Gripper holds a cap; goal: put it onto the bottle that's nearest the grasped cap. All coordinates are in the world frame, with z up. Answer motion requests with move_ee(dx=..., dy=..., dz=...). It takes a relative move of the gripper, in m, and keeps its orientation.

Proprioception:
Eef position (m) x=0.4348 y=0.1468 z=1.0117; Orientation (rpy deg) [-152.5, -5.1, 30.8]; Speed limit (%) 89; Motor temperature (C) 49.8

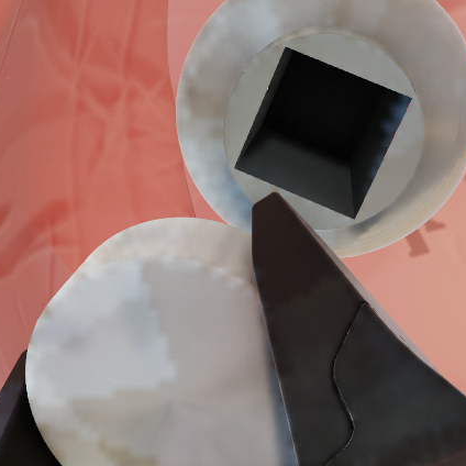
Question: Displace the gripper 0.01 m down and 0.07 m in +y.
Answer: move_ee(dx=0.0000, dy=0.0700, dz=-0.0100)
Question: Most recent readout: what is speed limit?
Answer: 89%
